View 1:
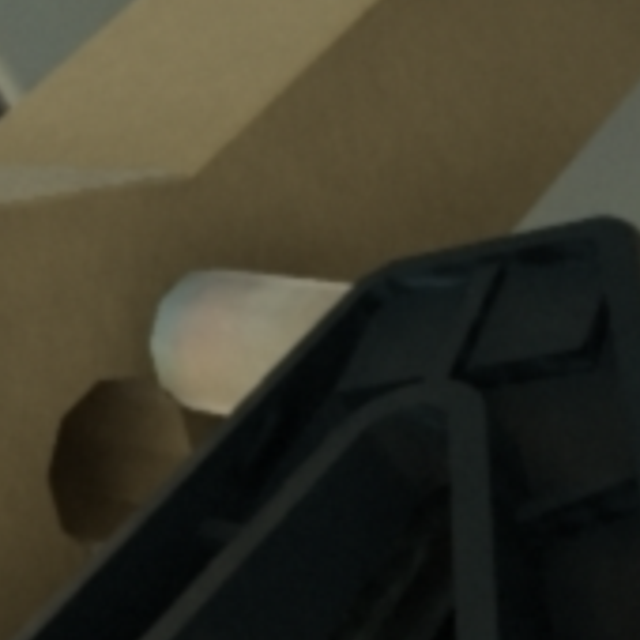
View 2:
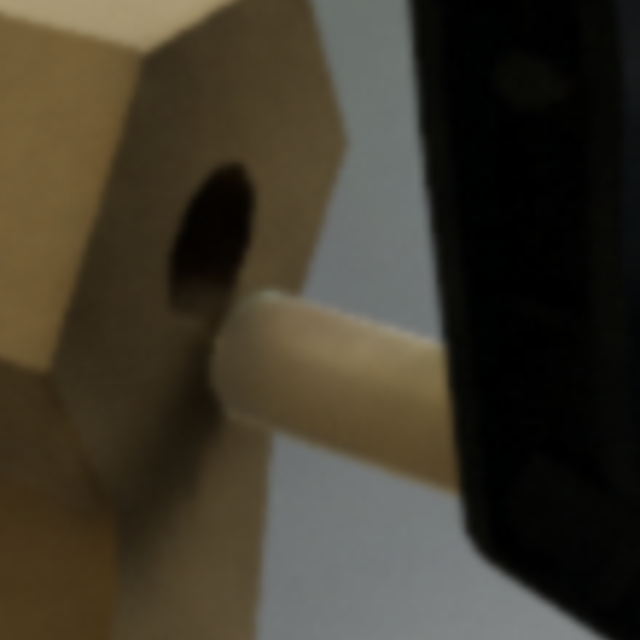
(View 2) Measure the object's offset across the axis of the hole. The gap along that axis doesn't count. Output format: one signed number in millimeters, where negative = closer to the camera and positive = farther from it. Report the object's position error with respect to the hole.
6.0
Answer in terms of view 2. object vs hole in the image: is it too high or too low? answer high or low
low
